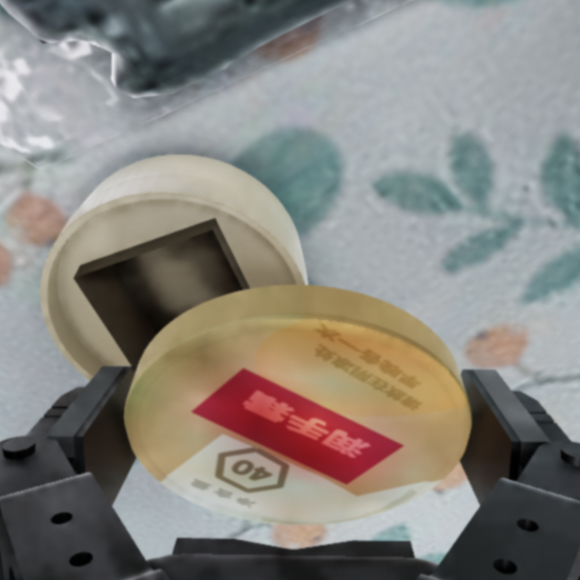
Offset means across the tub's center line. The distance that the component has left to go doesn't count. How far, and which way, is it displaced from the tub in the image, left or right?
31 mm right

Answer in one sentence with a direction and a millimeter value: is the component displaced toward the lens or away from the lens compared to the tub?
It is displaced 4 mm away from the lens.

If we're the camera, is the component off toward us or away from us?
away from us

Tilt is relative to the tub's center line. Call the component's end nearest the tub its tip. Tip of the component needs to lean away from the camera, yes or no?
Yes
